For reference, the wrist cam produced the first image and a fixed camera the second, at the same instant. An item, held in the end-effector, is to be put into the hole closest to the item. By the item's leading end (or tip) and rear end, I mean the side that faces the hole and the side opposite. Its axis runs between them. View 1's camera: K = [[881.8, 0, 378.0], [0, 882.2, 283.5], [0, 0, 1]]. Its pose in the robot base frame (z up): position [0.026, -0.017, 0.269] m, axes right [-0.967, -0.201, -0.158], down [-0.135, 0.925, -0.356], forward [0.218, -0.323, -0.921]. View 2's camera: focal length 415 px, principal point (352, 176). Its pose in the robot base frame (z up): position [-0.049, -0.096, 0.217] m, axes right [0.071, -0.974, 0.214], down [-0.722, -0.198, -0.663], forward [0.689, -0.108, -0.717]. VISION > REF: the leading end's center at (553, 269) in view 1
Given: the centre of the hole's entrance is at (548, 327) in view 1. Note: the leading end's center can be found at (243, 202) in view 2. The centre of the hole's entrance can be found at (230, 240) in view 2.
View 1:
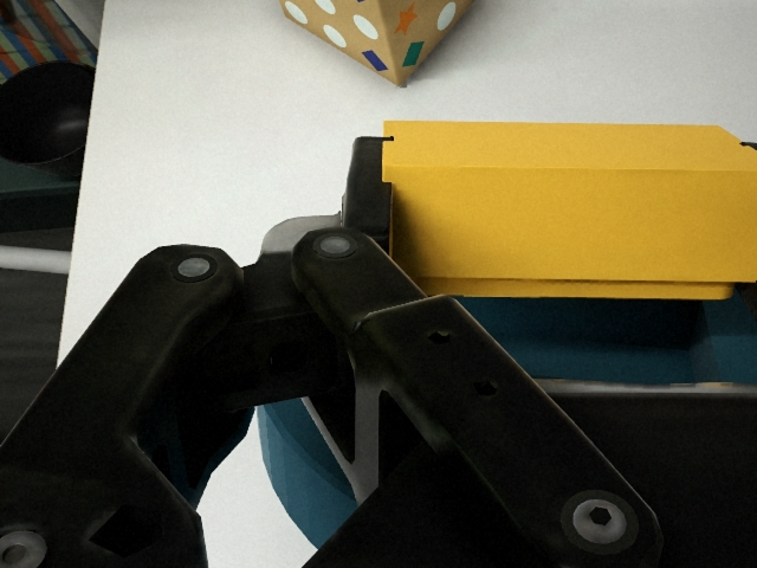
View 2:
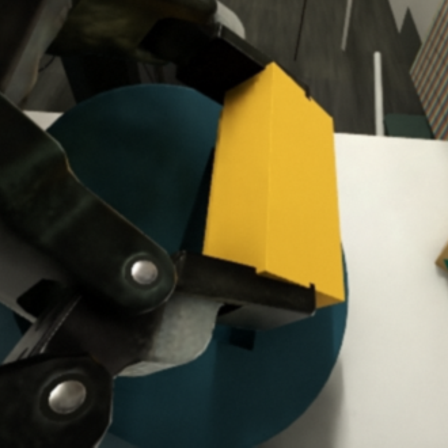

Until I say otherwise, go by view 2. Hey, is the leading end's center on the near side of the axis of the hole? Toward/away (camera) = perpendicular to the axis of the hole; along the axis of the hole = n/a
Yes
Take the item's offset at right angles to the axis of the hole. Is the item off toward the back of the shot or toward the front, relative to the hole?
Toward the front
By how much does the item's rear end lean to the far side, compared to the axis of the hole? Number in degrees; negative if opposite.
6.7
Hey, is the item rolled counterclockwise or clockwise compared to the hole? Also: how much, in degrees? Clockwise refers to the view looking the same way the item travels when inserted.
Counterclockwise, 9.3°
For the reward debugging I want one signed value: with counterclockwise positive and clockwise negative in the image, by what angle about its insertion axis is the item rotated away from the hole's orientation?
9.3°
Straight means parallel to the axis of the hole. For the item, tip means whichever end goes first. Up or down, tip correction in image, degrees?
Down 7.3°
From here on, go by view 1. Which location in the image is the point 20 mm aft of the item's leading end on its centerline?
(564, 164)
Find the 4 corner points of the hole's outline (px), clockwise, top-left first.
(405, 271), (701, 298), (724, 394), (381, 359)
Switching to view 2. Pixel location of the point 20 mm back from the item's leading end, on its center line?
(296, 180)
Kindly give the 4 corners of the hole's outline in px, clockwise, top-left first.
(212, 146), (279, 188), (252, 351), (155, 320)
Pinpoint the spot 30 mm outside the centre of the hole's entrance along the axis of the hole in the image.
(290, 208)
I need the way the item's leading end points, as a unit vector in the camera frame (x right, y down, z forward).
[-0.86, 0.33, 0.40]
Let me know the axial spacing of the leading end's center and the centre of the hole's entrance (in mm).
20.4 mm
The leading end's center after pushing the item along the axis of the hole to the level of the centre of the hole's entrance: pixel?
(205, 225)
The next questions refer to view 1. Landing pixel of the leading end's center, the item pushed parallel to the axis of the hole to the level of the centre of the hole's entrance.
(543, 356)
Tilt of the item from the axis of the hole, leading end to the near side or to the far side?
Near side
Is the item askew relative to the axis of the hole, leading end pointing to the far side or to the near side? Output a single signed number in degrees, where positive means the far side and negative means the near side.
-9.8
